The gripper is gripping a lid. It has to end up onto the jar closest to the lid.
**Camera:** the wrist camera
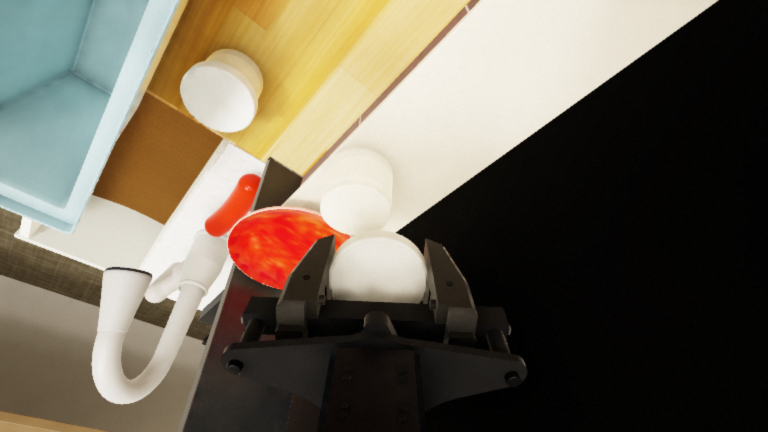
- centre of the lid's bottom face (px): [378, 273]
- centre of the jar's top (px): [355, 212]
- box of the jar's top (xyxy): [320, 185, 390, 235]
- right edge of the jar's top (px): [391, 215]
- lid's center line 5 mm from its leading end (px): [378, 279]
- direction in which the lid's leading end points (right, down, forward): [0.01, -0.38, 0.93]
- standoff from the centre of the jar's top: 42 mm
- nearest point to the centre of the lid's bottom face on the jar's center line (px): [348, 275]
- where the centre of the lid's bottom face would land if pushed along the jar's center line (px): [381, 209]
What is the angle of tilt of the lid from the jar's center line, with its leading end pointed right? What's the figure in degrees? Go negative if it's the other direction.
0.8
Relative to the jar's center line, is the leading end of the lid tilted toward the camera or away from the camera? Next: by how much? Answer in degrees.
away, 23.3°
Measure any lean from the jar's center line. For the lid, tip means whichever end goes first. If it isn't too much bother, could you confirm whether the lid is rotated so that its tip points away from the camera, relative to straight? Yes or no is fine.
Yes
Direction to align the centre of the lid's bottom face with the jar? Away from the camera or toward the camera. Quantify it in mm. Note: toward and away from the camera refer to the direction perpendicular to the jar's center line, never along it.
away, 4 mm
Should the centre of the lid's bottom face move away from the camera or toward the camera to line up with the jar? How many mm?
away, 4 mm
